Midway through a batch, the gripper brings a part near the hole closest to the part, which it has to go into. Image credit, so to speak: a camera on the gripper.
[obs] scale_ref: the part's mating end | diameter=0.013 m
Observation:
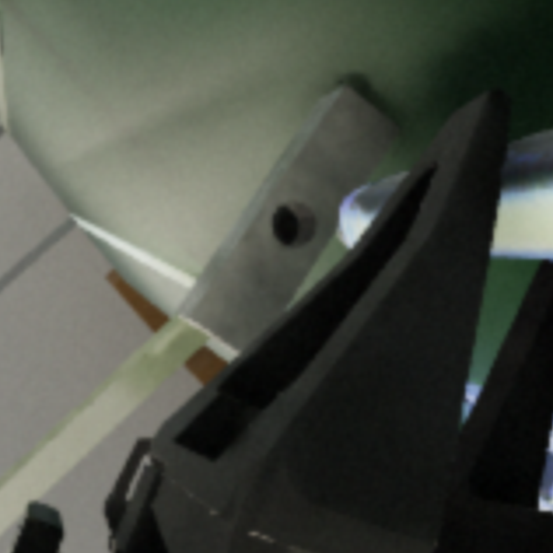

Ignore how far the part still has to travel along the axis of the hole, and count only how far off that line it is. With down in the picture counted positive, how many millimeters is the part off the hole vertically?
3.7 mm
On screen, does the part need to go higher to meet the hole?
Yes
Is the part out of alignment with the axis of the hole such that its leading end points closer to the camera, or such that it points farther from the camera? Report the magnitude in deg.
Farther, 2.0 deg
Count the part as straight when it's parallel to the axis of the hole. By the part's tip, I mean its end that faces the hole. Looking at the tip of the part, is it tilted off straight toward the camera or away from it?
Away
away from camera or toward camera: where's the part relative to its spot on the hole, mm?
away from camera, 7.9 mm
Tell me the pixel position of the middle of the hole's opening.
(294, 224)
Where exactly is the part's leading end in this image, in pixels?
(341, 231)
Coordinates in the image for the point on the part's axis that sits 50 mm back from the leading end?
(405, 222)
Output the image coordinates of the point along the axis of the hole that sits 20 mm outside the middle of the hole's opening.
(313, 221)
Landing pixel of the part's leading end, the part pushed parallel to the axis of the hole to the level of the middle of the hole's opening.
(320, 233)
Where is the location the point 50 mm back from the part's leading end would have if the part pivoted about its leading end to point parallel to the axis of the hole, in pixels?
(412, 224)
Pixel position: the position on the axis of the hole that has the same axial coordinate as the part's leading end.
(313, 221)
